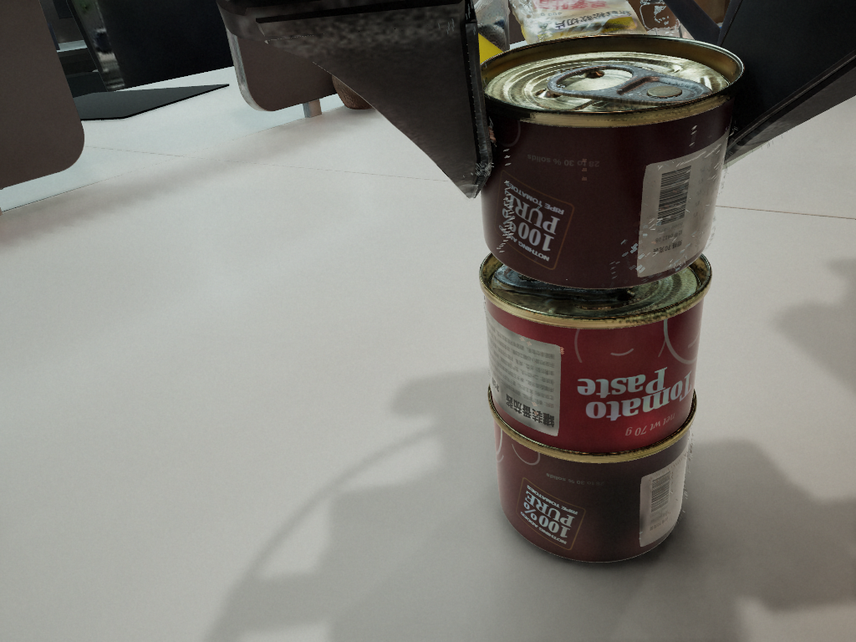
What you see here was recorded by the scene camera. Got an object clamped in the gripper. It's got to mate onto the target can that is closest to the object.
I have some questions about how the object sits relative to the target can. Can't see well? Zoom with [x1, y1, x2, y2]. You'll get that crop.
[340, 0, 770, 430]
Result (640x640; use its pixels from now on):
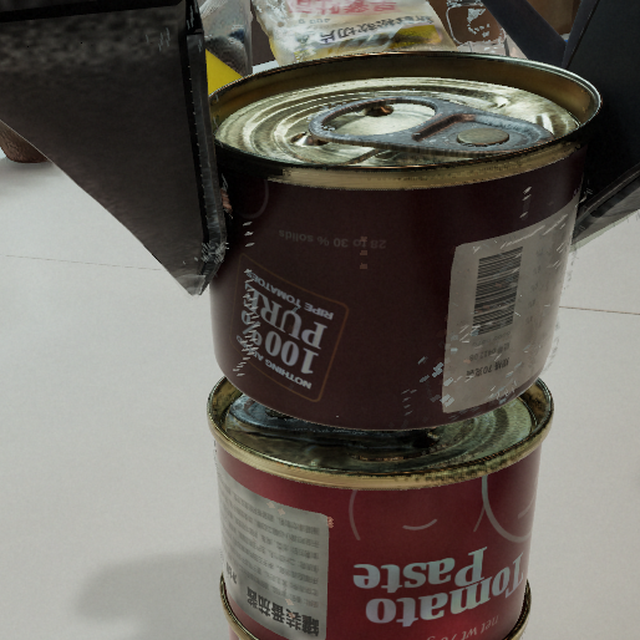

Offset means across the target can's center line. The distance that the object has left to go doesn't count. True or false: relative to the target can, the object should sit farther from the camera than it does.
False

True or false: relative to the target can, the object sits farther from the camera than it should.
True

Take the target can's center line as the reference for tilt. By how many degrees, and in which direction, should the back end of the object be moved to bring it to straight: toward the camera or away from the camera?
8°, away from the camera

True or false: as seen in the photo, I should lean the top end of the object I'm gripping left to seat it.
True

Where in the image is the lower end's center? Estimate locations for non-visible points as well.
(377, 349)

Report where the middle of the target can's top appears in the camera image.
(372, 393)

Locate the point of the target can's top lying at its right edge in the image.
(554, 393)

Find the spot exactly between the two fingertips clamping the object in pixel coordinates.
(366, 257)

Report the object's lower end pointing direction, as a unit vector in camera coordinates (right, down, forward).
[0.10, 0.80, 0.59]

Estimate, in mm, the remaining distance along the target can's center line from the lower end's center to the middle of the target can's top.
6.5 mm

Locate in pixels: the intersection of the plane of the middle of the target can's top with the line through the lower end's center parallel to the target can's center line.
(376, 386)
